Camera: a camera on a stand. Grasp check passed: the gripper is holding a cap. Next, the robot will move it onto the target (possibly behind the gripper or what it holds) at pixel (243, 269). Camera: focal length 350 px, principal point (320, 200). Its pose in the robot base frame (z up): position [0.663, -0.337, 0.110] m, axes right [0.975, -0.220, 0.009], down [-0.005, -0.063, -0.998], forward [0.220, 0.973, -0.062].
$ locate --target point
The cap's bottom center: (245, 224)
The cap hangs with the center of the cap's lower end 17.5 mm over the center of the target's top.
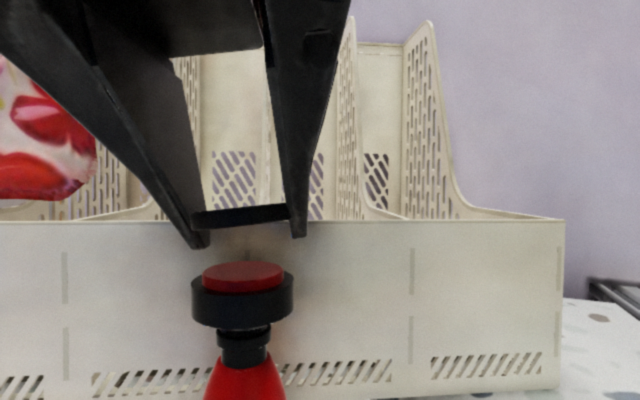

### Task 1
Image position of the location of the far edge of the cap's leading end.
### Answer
(245, 222)
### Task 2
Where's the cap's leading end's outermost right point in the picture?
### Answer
(295, 218)
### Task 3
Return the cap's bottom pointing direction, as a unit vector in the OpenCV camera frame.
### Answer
[0.11, 0.99, -0.02]
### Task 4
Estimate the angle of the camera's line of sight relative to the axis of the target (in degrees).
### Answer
75 degrees
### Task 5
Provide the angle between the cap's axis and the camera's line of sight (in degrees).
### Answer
88 degrees
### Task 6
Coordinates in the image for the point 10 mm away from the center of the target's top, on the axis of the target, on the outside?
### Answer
(243, 244)
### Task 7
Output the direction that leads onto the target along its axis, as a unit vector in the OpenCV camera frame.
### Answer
[-0.01, 1.00, 0.06]
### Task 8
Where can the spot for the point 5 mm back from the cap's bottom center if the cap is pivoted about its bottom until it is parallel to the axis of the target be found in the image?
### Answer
(245, 211)
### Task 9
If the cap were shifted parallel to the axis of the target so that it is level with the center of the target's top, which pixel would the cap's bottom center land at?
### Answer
(245, 267)
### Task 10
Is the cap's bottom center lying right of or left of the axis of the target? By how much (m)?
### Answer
right, 0.001 m
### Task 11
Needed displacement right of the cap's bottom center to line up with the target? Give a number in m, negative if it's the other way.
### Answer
-0.001
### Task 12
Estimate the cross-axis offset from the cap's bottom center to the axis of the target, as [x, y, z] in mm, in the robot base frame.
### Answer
[-0.6, -3.2, 0.0]
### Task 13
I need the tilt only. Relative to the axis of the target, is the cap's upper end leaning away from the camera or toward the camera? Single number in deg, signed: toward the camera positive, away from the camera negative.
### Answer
-6
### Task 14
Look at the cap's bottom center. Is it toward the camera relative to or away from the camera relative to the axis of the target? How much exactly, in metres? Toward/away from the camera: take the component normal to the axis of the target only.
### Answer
away, 0.003 m
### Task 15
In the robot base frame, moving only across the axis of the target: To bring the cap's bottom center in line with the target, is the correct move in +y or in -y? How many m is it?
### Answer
-y, 0.003 m
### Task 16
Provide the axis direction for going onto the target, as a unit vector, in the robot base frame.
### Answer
[0.00, 0.00, -1.00]
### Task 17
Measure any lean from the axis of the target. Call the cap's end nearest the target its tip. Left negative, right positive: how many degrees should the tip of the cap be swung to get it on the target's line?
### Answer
-6°
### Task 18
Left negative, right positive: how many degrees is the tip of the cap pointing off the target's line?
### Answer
6°
